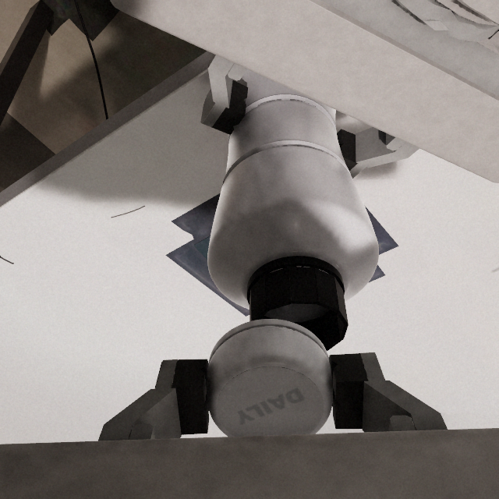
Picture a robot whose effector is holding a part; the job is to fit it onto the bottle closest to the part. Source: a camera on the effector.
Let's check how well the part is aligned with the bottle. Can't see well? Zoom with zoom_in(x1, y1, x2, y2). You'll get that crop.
zoom_in(100, 170, 410, 480)
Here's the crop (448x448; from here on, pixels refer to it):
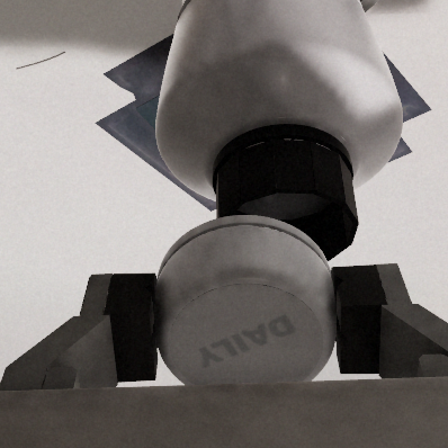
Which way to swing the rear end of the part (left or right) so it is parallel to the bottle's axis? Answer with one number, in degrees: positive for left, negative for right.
0
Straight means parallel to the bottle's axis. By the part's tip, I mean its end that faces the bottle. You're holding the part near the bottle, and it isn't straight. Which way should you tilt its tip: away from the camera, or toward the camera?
toward
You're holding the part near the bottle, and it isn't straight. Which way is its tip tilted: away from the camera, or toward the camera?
away
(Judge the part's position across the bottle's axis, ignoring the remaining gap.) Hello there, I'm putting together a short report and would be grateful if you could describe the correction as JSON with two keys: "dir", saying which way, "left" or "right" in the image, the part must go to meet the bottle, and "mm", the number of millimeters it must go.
{"dir": "right", "mm": 11}
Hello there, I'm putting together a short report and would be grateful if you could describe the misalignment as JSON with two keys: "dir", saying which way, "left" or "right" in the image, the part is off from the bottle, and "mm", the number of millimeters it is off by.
{"dir": "left", "mm": 11}
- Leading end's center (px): (244, 285)
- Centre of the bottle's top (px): (287, 232)
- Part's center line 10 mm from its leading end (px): (245, 315)
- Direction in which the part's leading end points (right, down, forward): [0.01, -0.47, 0.88]
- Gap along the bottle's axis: 14 mm
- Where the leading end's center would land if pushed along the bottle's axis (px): (242, 233)
